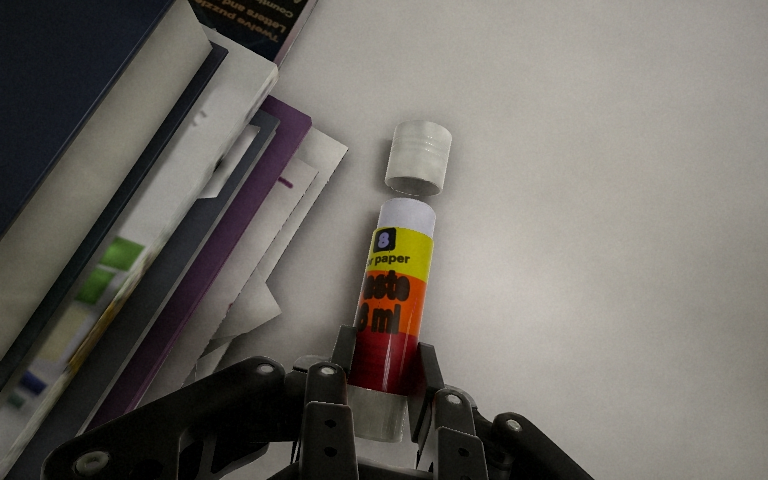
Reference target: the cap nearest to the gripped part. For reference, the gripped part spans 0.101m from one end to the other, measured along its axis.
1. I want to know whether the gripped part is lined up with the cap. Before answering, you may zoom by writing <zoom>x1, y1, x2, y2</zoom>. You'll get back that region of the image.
<zoom>180, 100, 500, 420</zoom>
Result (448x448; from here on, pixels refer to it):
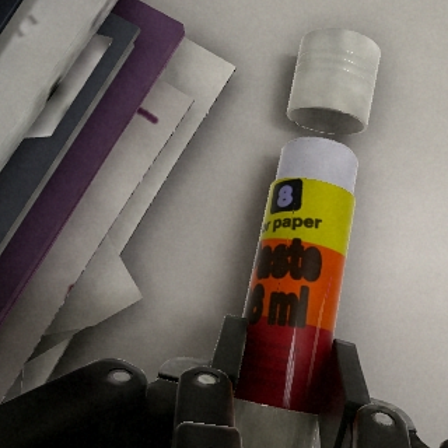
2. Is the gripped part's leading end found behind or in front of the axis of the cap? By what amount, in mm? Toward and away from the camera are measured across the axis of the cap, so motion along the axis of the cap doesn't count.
In front, 2 mm
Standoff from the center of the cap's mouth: 12 mm
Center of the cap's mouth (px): [326, 121]
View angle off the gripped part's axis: 66.7 degrees
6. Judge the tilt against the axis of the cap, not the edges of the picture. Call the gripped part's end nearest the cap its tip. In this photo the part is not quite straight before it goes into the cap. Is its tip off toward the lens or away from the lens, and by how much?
Away from the lens, 8.5°
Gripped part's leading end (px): [320, 151]
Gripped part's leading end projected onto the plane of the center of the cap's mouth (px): [327, 119]
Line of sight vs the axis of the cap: 72.1 degrees
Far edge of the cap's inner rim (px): [324, 132]
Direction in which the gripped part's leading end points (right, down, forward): [0.19, -0.93, 0.31]
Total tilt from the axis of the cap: 8.5 degrees
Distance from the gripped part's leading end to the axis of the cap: 2 mm
